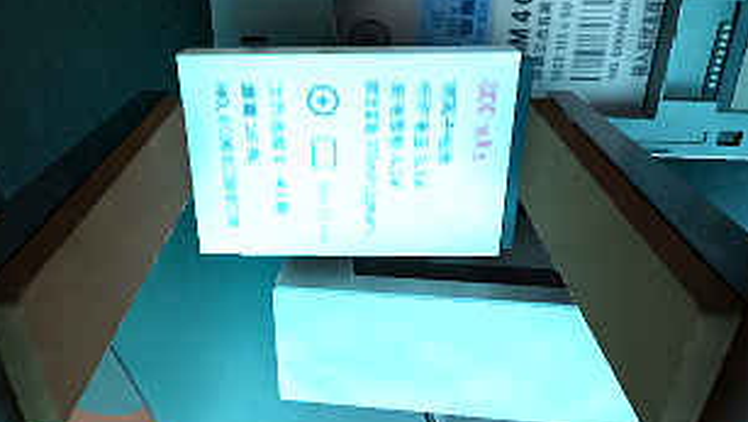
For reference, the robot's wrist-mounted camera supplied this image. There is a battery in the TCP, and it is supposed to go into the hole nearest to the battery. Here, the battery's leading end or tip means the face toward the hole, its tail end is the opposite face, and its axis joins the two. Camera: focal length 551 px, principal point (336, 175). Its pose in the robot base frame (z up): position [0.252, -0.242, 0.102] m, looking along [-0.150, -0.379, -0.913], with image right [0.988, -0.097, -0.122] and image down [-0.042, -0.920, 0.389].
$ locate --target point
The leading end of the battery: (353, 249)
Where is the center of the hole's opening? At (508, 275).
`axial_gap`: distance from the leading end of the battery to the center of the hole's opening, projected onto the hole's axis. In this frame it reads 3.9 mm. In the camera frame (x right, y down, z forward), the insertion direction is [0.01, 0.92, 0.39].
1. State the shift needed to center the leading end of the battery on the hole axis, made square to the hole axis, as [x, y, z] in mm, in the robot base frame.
[25.6, -2.1, -0.6]
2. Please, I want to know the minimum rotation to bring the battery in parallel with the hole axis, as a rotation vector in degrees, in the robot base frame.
[1, 0, 0]
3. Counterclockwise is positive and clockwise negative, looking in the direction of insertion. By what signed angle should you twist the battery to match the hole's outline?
-5°
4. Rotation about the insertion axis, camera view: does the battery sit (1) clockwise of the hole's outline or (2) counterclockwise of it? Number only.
2
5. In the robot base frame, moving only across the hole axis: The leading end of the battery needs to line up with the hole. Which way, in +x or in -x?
+x
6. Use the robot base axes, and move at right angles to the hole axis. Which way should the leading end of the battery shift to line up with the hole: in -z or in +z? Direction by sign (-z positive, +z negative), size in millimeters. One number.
0.6
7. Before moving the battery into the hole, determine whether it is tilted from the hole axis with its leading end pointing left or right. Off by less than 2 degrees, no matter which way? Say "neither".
neither
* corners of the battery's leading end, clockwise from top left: (207, 241), (503, 243), (509, 257), (200, 254)
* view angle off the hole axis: 58 degrees
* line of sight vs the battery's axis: 60 degrees
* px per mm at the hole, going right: 6.3
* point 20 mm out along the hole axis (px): (522, 163)
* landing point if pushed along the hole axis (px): (353, 268)
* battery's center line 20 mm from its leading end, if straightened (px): (353, 136)
